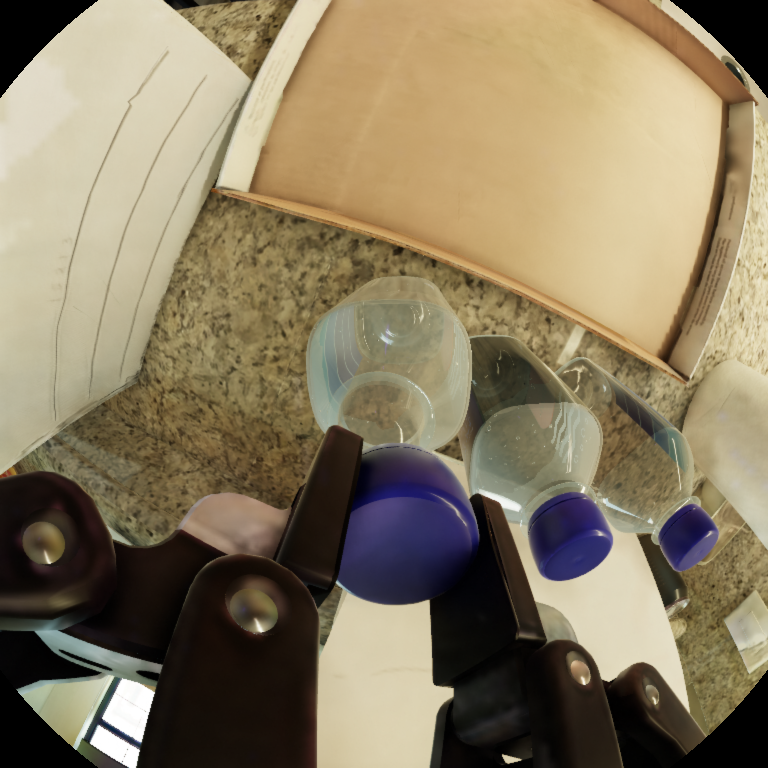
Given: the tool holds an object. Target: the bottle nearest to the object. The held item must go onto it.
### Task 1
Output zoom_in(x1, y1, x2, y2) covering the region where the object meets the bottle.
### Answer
zoom_in(280, 310, 570, 600)
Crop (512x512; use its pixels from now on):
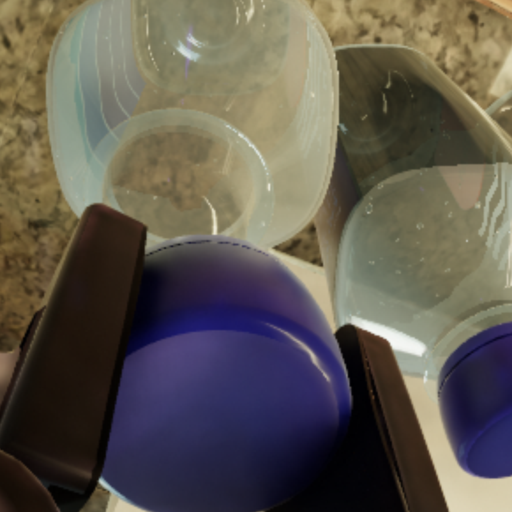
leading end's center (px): [202, 331]
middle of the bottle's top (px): [165, 263]
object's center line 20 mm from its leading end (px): [211, 427]
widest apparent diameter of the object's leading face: 216 px
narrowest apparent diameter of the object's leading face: 184 px
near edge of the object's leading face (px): [216, 230]
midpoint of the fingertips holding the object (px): [213, 326]
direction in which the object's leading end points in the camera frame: [-0.01, -0.18, 0.98]
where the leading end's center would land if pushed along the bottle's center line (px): [207, 282]

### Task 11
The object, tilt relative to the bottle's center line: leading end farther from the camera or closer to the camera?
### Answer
farther

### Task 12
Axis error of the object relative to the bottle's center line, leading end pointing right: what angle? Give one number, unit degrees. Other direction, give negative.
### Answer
-4.2

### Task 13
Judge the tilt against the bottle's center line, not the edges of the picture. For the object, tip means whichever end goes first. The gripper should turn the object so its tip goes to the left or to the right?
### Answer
So the tip goes to the right.

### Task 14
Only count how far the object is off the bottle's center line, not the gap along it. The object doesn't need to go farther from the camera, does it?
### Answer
No, it doesn't.

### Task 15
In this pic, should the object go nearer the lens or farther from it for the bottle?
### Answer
Nearer
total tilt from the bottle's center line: 13.9°
